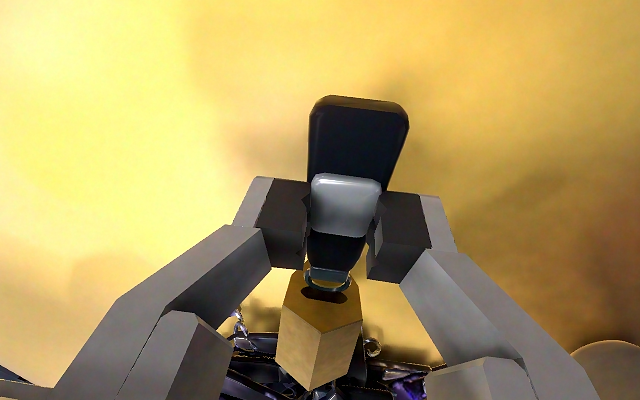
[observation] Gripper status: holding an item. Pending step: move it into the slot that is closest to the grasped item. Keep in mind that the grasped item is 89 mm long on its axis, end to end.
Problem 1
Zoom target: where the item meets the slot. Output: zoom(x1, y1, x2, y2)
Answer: zoom(240, 130, 440, 330)
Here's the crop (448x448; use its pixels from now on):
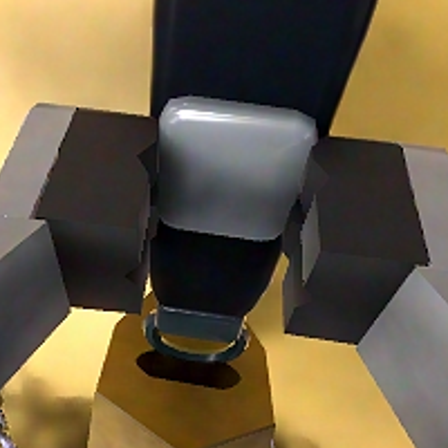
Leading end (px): (190, 358)
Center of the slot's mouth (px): (188, 368)
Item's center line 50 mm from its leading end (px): (218, 219)
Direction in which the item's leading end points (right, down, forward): [-0.06, 0.68, 0.73]
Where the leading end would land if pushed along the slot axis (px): (188, 368)
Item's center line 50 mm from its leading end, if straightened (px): (237, 138)
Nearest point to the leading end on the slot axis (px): (190, 359)
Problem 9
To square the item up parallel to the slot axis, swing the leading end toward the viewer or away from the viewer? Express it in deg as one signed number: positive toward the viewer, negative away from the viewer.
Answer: 26.2
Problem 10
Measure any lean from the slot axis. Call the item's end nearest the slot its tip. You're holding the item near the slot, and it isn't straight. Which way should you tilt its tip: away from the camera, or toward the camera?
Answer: toward
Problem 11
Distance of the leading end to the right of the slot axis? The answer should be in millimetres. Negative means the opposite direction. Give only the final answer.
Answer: 0.1
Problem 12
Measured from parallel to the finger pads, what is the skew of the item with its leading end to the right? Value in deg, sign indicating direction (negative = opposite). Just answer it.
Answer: -1.4
